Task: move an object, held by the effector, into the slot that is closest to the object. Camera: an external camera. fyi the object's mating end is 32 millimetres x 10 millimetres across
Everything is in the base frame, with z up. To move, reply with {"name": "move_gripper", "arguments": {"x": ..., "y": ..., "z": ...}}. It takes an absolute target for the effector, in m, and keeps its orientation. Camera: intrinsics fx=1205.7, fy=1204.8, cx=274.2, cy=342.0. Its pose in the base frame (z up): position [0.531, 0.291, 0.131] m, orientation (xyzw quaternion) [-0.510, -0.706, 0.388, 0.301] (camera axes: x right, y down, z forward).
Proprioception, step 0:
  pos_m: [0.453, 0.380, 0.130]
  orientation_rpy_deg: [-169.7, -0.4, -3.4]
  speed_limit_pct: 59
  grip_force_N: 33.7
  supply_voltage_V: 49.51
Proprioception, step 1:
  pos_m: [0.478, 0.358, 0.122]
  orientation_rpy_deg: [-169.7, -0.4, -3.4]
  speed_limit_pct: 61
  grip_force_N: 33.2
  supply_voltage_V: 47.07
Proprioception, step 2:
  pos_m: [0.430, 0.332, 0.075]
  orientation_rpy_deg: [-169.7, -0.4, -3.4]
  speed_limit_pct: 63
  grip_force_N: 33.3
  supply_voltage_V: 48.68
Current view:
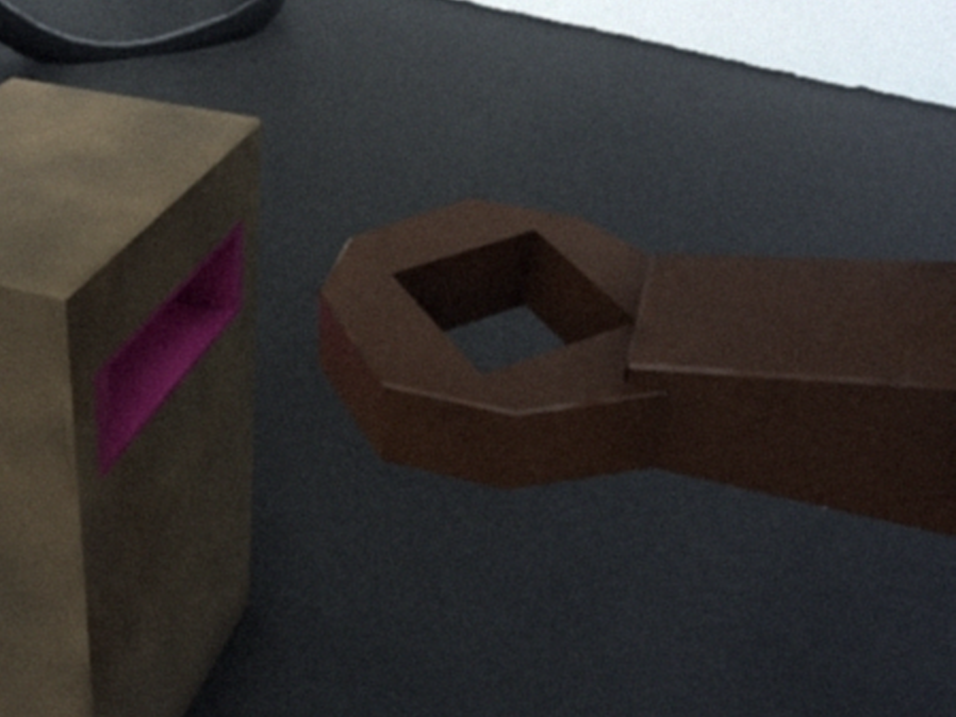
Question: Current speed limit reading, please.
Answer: 63%
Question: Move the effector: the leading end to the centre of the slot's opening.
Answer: {"name": "move_gripper", "arguments": {"x": 0.429, "y": 0.314, "z": 0.067}}
